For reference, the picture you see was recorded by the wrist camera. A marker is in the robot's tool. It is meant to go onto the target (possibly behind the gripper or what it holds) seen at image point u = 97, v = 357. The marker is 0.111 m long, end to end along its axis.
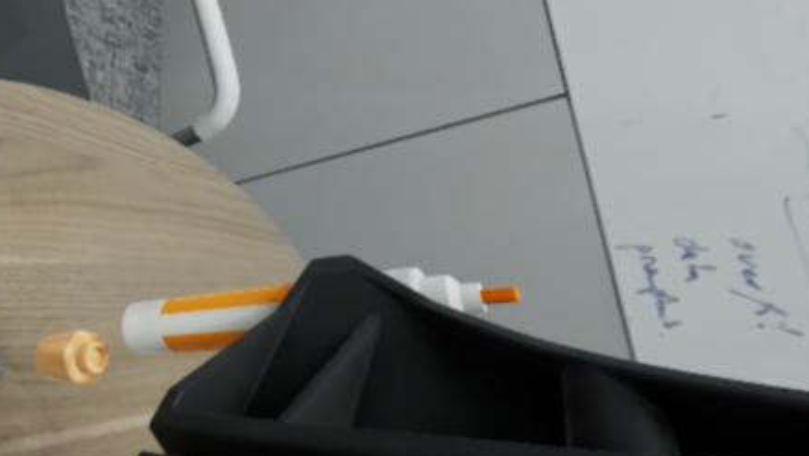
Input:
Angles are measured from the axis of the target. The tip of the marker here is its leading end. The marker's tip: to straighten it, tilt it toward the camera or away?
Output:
Away, by 8°.

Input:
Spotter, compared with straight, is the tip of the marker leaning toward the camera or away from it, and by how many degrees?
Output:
Toward the camera, 8°

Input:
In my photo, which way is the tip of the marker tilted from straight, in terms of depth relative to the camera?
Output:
Toward the camera

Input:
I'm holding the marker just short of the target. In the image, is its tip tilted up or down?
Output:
Down

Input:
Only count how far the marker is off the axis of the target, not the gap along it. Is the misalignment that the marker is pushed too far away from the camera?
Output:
Yes

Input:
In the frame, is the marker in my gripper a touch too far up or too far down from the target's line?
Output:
up

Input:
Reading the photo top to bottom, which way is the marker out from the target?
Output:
Toward the top

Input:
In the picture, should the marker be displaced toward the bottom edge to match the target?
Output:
Yes
